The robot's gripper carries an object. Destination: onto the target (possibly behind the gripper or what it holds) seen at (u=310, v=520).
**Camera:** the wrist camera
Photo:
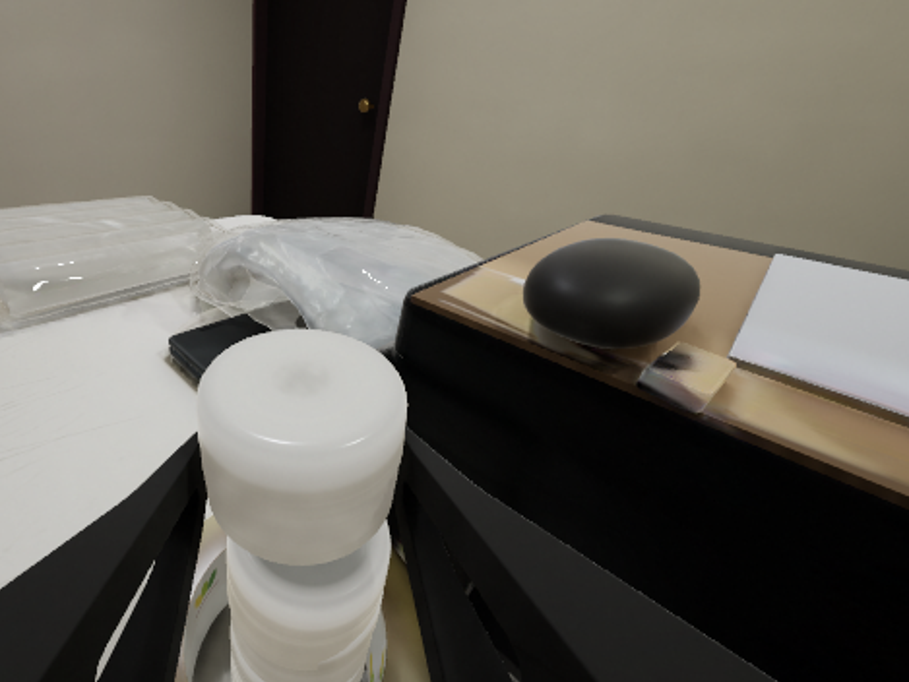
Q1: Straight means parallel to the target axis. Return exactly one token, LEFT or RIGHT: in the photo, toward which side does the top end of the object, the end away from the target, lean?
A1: LEFT

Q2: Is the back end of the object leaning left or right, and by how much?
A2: Left, 3°

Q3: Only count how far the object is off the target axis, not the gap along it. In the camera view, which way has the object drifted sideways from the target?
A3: To the left

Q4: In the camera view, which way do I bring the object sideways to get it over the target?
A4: To the right

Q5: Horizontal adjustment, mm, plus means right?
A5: 5 mm
